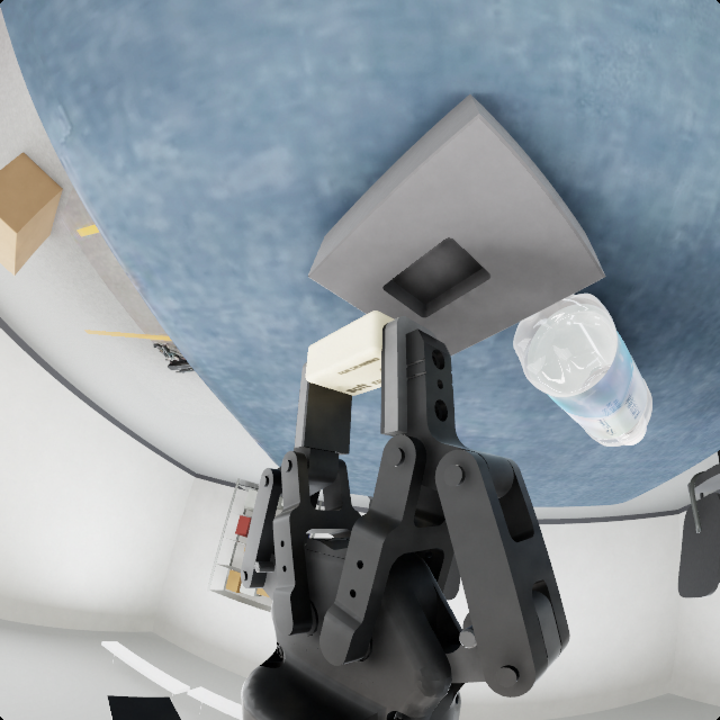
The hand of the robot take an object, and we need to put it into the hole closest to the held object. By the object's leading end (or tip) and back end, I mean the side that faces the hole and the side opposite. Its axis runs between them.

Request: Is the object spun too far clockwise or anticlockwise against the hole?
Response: clockwise
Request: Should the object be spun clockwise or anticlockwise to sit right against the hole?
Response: anticlockwise
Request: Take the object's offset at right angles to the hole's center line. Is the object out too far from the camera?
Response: Yes
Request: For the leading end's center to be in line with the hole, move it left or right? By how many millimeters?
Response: Right, 26 mm
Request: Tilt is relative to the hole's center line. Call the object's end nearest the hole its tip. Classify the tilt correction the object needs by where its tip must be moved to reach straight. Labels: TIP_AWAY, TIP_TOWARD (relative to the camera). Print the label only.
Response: TIP_AWAY
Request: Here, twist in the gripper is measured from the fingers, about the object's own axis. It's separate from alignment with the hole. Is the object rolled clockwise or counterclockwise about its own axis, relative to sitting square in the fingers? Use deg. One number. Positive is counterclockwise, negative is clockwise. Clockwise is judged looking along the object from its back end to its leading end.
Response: 0
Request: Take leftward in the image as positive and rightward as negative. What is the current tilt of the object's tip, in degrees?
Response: 8°
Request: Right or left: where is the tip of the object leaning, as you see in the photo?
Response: left
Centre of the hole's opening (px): (435, 282)
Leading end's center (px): (364, 339)
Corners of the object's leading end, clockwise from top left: (307, 344), (375, 306), (425, 333), (355, 363)
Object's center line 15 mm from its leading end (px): (362, 375)
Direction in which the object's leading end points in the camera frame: [0.04, -0.91, 0.40]
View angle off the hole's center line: 42°
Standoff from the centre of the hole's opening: 32 mm
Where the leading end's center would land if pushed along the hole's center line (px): (376, 282)
